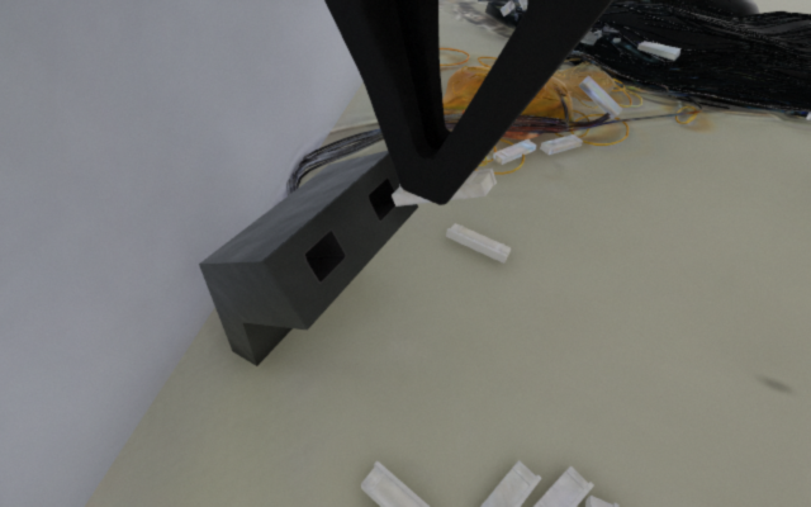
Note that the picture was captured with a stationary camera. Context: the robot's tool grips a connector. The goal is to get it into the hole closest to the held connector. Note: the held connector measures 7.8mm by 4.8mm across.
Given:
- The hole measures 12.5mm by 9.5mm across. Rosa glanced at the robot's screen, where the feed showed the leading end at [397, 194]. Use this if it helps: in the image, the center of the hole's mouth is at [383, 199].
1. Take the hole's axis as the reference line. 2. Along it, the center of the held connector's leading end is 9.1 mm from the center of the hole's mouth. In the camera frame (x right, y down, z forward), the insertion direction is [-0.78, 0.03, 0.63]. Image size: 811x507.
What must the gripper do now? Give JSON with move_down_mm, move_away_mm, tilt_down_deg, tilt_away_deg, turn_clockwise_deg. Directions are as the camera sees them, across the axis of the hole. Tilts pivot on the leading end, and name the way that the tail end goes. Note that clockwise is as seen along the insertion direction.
{"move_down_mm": 0.9, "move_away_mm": 3.7, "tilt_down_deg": -1, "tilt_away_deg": -3, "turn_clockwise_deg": -2}
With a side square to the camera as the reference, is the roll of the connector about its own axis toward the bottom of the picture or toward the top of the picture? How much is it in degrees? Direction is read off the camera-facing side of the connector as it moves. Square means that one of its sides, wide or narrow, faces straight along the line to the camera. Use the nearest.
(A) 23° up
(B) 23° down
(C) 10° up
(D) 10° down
B
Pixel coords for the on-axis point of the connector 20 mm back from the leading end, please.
[453, 186]
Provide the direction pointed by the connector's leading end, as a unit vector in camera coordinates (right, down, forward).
[-0.81, 0.03, 0.58]
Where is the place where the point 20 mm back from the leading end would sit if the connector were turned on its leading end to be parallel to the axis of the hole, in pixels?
[451, 186]
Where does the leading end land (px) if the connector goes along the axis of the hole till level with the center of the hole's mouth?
[376, 197]
